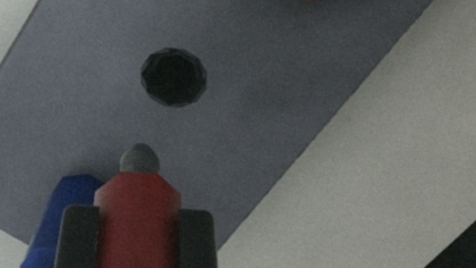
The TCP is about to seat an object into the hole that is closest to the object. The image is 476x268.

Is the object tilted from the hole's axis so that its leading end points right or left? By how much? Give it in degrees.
7 deg left

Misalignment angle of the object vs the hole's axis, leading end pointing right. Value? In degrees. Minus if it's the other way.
-7

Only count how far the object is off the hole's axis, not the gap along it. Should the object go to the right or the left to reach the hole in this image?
The right

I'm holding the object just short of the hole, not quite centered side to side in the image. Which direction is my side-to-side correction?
Rightward.

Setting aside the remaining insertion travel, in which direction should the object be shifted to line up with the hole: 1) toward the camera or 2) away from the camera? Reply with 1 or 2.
1

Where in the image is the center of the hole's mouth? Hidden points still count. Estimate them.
(173, 78)

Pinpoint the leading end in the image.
(140, 152)

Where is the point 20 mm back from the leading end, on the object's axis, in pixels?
(137, 213)

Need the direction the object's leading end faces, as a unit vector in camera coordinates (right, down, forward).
[0.02, -0.47, 0.88]

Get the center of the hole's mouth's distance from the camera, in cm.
19.8 cm

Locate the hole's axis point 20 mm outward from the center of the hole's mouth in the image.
(161, 123)

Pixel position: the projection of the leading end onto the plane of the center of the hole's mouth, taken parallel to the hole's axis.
(156, 98)

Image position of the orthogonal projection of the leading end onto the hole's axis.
(159, 130)
